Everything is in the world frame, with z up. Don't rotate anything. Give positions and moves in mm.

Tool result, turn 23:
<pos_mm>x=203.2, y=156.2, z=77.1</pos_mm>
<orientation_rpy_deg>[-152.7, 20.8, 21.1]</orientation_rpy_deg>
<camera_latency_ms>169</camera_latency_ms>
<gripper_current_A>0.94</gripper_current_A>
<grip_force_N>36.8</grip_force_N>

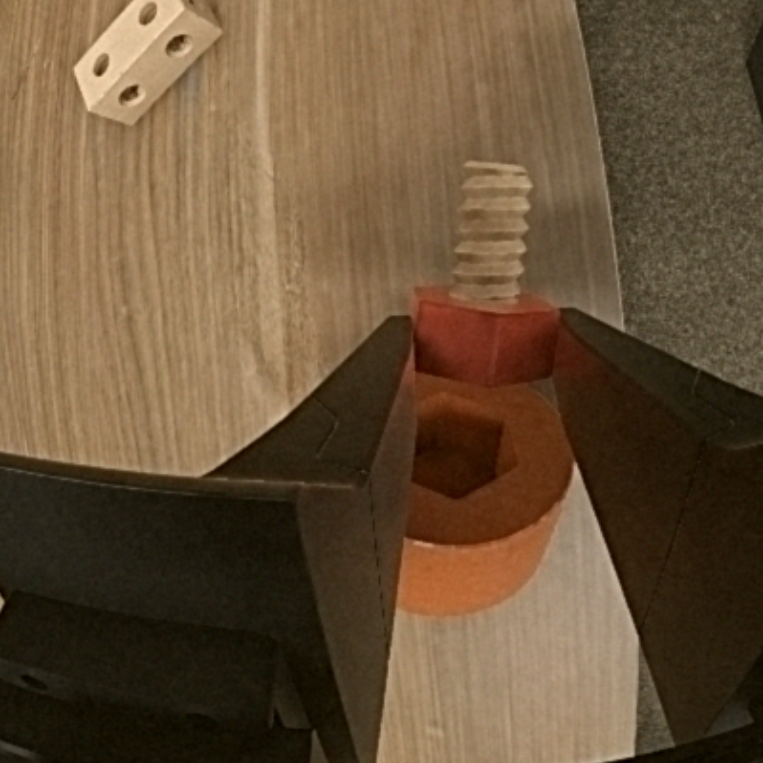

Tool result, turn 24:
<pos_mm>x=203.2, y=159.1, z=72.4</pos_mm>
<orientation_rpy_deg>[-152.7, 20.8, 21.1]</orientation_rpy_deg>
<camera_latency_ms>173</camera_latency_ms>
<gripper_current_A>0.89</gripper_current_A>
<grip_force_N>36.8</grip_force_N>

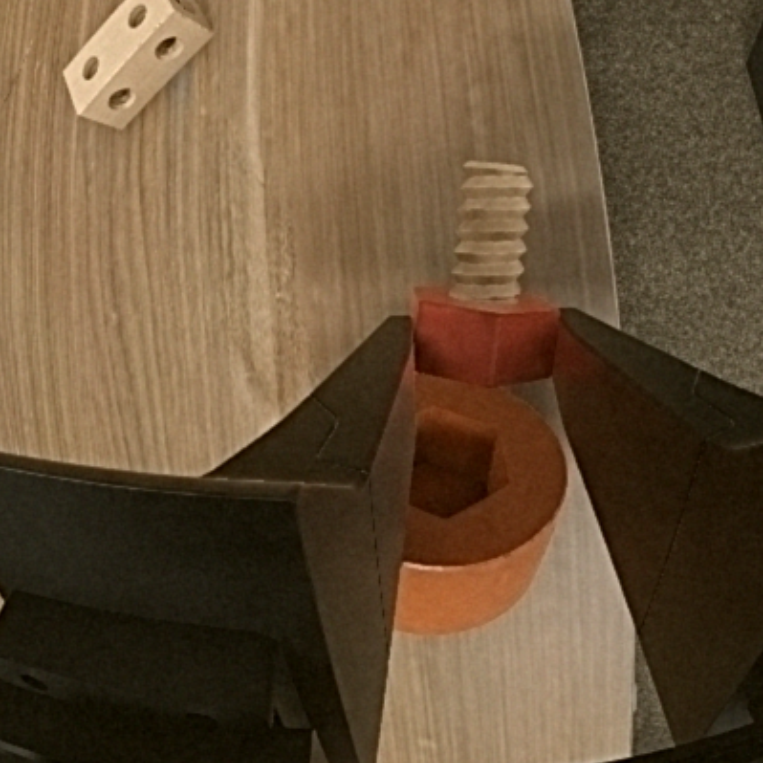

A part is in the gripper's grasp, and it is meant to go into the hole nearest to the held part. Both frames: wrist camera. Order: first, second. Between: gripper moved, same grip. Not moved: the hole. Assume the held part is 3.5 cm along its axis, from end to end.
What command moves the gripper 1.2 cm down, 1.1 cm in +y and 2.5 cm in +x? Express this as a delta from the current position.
x=25.0, y=11.0, z=-12.0
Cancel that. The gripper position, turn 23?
x=203.2, y=156.2, z=77.1
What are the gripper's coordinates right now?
x=203.2, y=159.1, z=72.4
